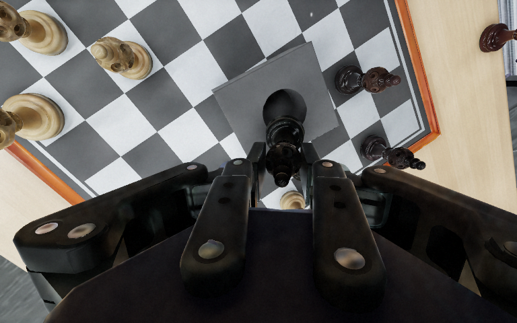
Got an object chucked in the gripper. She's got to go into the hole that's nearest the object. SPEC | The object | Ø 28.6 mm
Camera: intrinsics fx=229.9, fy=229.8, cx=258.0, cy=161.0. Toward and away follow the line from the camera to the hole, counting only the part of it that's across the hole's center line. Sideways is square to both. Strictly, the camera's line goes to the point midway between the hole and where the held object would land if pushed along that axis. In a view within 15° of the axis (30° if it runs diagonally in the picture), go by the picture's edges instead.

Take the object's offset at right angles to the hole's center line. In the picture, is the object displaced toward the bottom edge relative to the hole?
Yes

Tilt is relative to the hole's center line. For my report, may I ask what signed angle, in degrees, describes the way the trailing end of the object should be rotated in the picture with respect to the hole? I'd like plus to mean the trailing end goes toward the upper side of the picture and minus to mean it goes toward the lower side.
+16°

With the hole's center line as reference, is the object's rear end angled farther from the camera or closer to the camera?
Closer

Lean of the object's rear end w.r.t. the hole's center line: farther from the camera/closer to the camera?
Closer
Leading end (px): (284, 133)
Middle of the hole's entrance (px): (285, 112)
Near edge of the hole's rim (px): (265, 101)
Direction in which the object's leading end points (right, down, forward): [0.11, -0.47, 0.88]
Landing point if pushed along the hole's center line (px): (281, 131)
